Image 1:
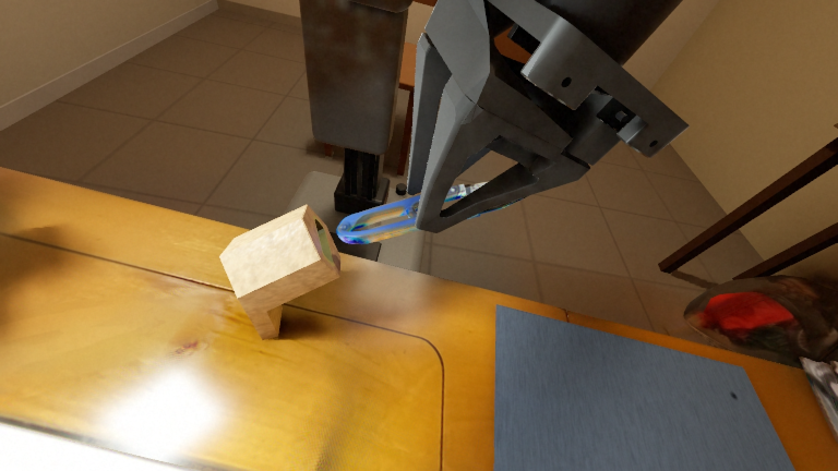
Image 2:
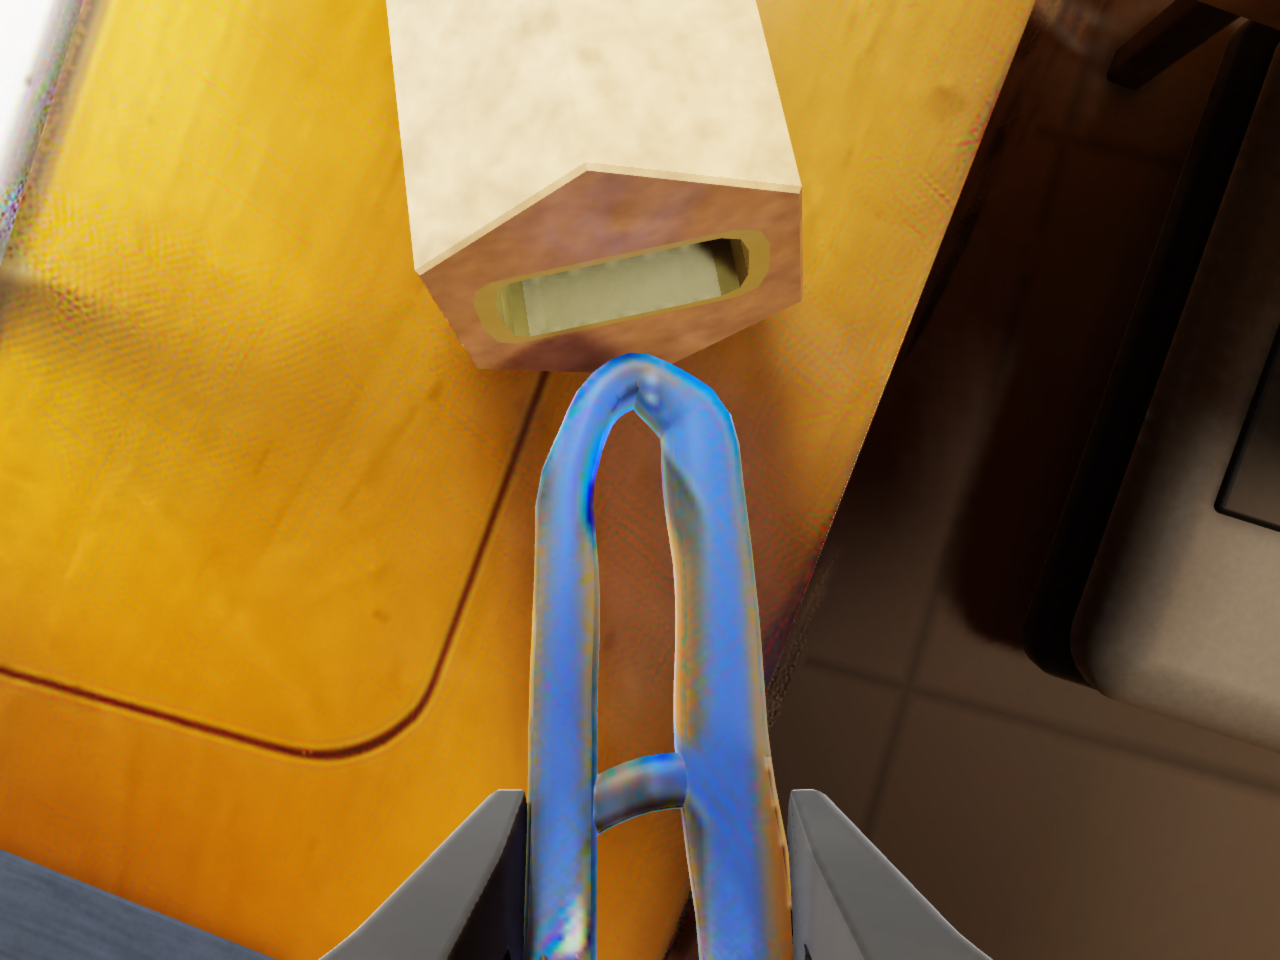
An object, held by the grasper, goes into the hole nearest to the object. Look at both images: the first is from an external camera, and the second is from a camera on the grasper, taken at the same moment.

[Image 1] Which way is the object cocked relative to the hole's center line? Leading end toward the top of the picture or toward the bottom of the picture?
Up

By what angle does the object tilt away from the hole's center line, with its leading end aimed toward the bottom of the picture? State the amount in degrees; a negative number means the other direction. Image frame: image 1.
-10

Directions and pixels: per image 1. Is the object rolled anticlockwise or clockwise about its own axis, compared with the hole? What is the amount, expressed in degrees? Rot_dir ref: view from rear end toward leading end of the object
8 deg clockwise

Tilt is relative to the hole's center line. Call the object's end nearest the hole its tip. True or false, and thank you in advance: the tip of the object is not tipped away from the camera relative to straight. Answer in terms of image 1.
False

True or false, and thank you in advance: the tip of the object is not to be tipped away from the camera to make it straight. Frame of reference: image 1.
True

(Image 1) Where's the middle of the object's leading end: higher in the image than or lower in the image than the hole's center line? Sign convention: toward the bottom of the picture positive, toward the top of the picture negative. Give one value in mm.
0

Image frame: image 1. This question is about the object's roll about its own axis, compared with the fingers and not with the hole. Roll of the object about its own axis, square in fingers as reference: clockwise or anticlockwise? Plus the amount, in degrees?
1 deg clockwise
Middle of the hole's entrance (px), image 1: x=323, y=240
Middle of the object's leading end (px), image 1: x=337, y=234
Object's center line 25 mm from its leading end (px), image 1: x=380, y=222
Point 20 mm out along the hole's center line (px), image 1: x=355, y=225
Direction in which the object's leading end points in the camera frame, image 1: [-0.97, 0.26, -0.01]
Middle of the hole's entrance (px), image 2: x=623, y=289
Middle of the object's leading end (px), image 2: x=636, y=359
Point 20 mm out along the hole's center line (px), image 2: x=653, y=457
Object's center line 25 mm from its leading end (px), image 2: x=641, y=592
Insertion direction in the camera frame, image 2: [-0.16, -0.92, 0.35]
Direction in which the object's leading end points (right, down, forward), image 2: [-0.02, -0.97, 0.25]
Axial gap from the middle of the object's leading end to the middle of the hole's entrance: 9 mm
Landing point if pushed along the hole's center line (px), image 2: x=624, y=289
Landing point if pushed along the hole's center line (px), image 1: x=323, y=240

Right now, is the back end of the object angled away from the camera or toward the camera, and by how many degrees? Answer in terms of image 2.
Away from the camera, 6 degrees

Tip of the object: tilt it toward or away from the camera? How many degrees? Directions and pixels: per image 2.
Away, 6°

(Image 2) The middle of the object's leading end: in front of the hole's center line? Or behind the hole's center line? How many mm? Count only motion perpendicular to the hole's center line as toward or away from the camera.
0 mm
